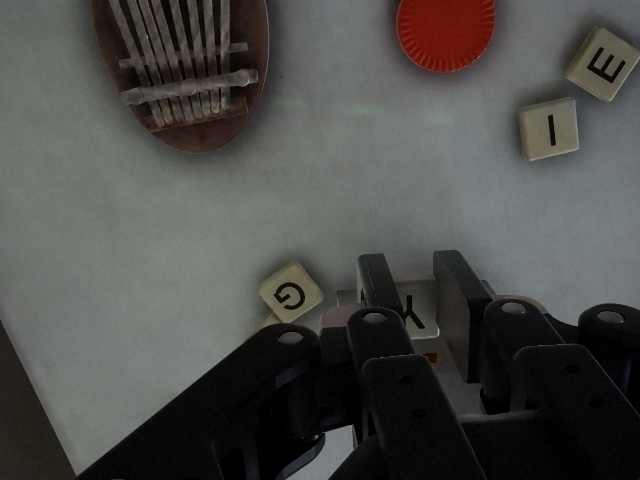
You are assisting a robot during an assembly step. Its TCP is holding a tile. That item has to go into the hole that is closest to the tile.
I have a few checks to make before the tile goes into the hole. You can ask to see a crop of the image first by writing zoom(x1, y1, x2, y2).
zoom(330, 220, 510, 400)
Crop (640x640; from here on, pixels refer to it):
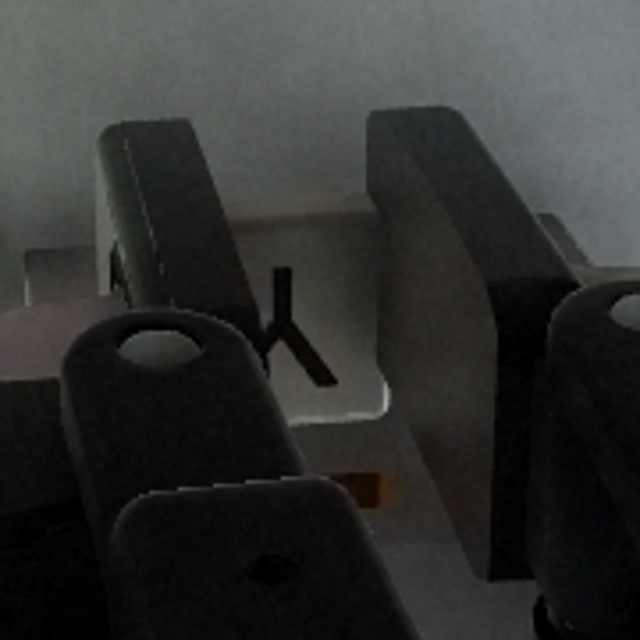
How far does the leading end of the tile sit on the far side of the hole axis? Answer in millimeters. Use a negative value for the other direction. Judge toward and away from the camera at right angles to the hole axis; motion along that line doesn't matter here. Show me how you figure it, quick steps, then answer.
Leading end at (271, 417), hole at (268, 497)
Gap along the axis ≈ 9.2 mm
Pushed straight in, it lands at (273, 513)
Its miss has a component of 16.3 px nearer to the camera
Scale that way ≈ 6.12 px/mm
Offset = 16.3 / 6.12 = 2.7 mm
Answer: -2.7
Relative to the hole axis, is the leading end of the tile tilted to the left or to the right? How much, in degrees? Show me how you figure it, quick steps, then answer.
Leading end at (271, 417)
10 mm back along its center line: (272, 309)
If it were straight, that would be at (269, 308)
The difference has a component of 2.8 px to the right
At about 12.35 px/mm, that's 2.8 / 12.35 = 0.2 mm
Its rear end leans asin(0.2 / 10) = 1° that way, so its leading end points to the left
Answer: left, 1 degree
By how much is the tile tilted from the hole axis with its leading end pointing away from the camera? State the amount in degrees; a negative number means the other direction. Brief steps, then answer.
If it were straight, the tile would be seen about 61° from end-on
It's seen about 60° from end-on
Its rear end leans 61 - 60 = 1° nearer to the camera, so its leading end points further from the camera
Answer: 1
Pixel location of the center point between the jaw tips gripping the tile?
(270, 230)
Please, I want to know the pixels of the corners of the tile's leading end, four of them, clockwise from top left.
(153, 410), (378, 395), (392, 423), (161, 439)
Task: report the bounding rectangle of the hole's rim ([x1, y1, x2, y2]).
[145, 471, 394, 523]
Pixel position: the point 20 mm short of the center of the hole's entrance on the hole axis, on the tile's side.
(265, 285)
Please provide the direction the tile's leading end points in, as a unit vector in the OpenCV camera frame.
[0.04, 0.93, 0.36]
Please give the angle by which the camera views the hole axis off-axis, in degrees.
59 degrees
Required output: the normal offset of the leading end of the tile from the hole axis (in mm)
2.7 mm
